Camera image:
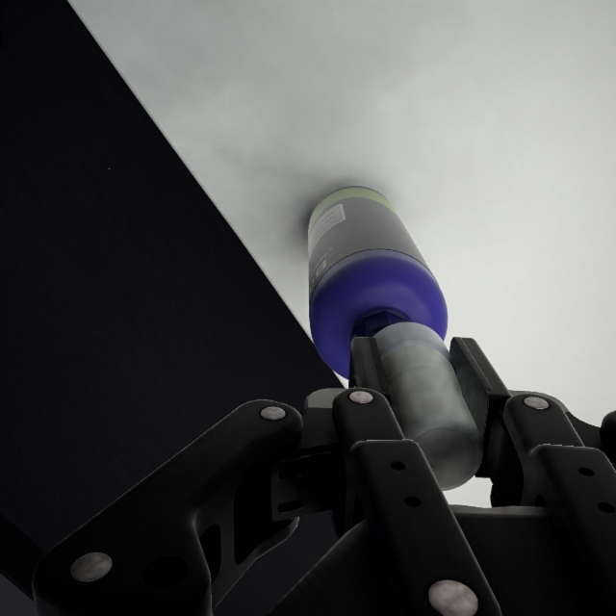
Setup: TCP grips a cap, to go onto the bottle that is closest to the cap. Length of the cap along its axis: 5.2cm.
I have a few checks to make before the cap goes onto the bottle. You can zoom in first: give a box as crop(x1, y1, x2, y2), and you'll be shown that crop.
crop(200, 240, 530, 570)
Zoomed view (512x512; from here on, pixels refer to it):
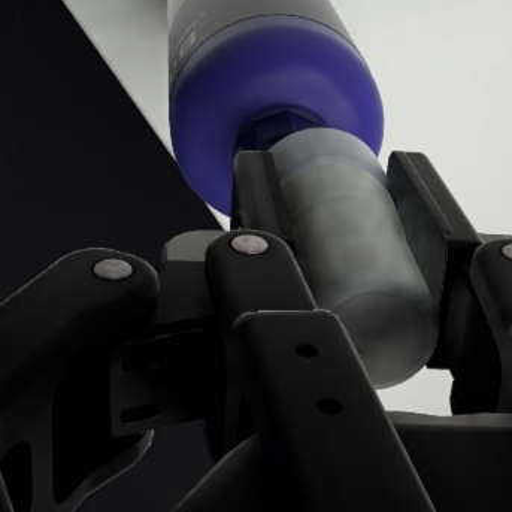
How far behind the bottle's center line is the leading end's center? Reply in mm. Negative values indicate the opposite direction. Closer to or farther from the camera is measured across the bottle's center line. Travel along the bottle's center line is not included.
-3.4
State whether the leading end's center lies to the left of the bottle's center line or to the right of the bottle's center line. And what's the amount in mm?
4.4 mm right
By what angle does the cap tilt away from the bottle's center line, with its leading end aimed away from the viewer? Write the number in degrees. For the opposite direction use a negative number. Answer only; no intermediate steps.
3
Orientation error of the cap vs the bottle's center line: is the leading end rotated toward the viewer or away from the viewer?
away
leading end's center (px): (317, 188)
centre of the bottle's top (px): (289, 174)
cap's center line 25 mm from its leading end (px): (340, 249)
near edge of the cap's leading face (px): (299, 129)
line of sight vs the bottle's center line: 27°
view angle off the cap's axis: 26°
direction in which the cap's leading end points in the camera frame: [0.00, -0.32, 0.95]
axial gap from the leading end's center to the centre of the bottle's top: 15.4 mm
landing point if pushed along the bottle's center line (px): (305, 153)
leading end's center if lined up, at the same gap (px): (299, 209)
